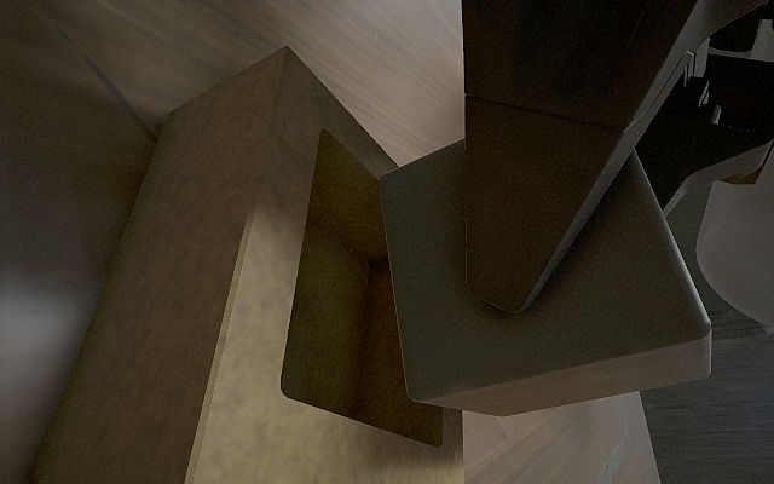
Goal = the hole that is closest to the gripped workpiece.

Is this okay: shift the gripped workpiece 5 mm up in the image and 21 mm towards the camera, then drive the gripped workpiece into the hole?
No. Tilt the gripped workpiece's tail end 6.0 degrees down in the image and 3.5 degrees towards the camera, pivoting on its leading end. Twist it 7.6 degrees clockwise, as seen from its tail end. Then make that move, and push it straight in.
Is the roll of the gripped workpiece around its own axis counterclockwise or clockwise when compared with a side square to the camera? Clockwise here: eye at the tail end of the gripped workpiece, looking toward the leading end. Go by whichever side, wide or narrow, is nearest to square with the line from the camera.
Clockwise
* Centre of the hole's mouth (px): (385, 295)
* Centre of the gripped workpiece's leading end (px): (441, 305)
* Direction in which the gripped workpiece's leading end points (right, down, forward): [-0.85, 0.33, 0.41]
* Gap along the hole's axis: 4 mm
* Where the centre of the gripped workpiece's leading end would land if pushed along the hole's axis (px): (428, 307)
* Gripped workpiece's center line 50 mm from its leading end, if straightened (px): (652, 265)
